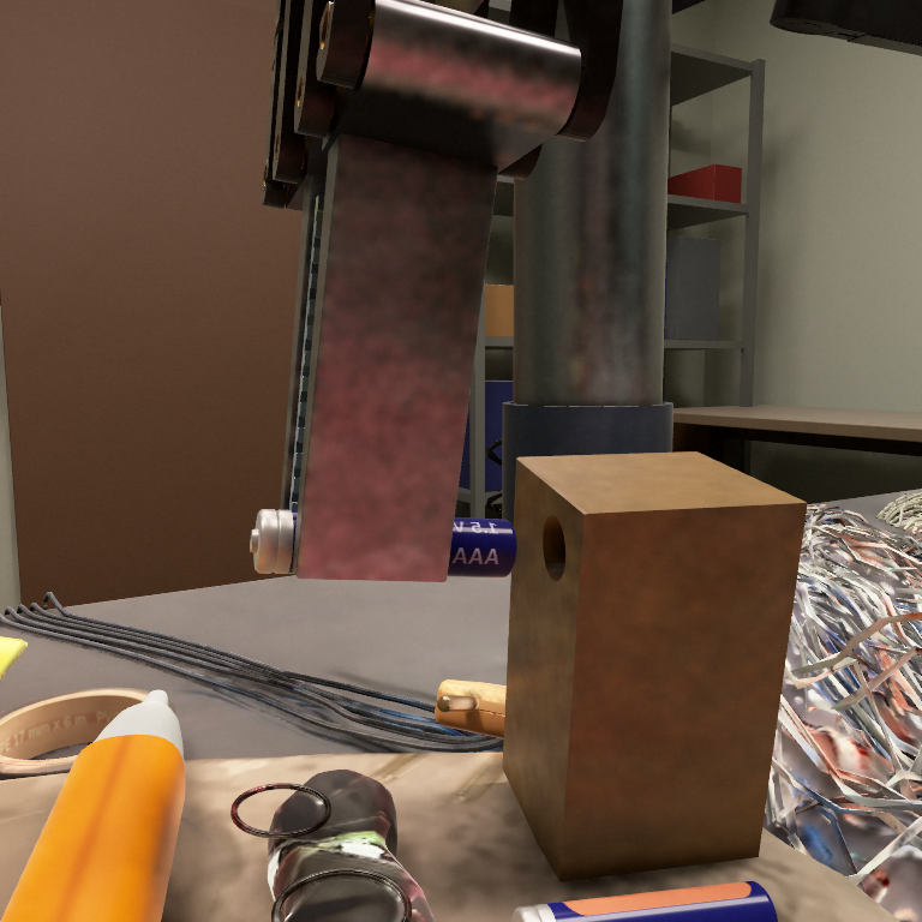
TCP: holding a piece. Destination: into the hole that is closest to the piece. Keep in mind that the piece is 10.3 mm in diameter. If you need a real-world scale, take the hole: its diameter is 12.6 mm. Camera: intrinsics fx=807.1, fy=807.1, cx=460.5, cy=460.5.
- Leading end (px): (507, 548)
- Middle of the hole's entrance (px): (553, 548)
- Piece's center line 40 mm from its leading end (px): (279, 541)
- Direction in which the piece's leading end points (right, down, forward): [0.94, 0.06, 0.33]
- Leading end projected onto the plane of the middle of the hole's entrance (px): (565, 545)
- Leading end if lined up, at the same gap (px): (497, 551)
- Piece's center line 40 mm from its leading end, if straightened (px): (277, 561)
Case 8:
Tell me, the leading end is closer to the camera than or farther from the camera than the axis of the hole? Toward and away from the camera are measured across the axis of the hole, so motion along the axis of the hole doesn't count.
Closer
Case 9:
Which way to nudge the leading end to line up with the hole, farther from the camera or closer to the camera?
Farther
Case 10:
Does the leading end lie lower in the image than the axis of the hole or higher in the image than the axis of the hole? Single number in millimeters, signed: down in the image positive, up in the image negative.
0
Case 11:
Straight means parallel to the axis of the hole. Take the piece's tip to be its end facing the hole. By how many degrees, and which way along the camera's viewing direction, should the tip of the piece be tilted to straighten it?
7° toward the camera
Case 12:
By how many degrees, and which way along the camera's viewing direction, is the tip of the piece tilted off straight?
7° away from the camera
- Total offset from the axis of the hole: 6 mm
